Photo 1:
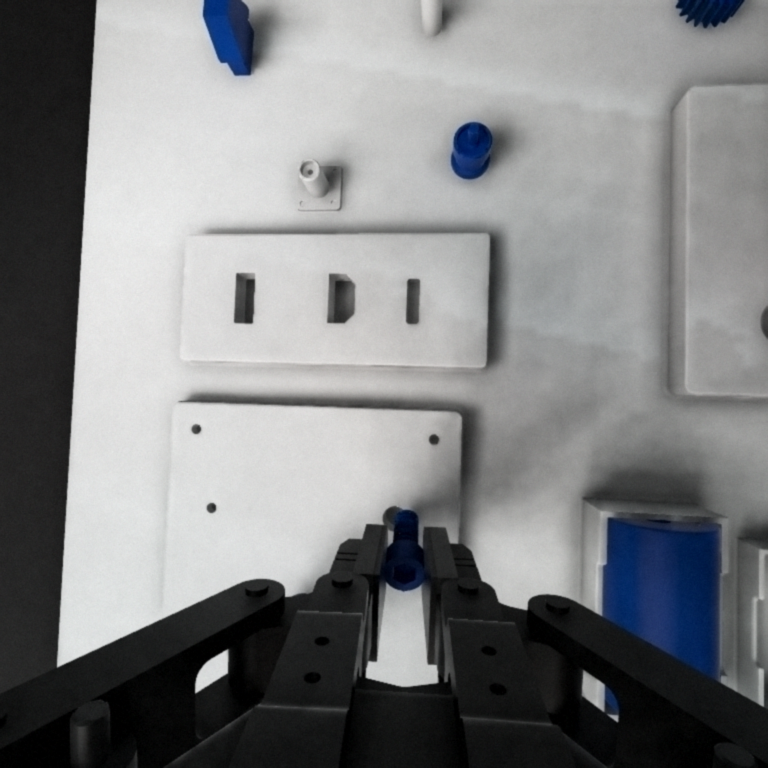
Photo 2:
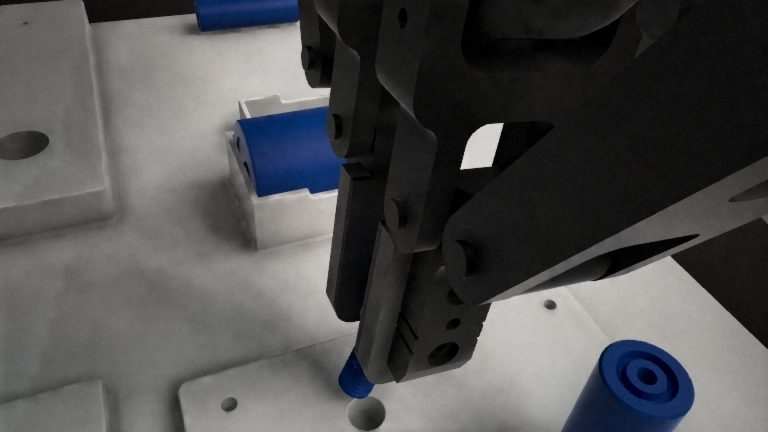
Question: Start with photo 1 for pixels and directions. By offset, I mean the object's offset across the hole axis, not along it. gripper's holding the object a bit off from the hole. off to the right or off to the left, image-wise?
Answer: to the right

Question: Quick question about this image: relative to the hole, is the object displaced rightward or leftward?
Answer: It's displaced rightward.

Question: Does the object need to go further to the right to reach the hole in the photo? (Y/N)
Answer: N

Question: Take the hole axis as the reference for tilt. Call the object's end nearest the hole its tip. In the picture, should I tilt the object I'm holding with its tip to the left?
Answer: No

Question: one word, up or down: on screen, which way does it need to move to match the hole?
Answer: down

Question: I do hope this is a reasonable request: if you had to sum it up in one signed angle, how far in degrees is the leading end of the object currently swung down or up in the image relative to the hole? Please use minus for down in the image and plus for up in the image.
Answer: +21.3°

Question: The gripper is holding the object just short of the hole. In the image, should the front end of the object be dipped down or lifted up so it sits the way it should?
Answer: down

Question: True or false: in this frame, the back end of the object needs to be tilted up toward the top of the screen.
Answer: True
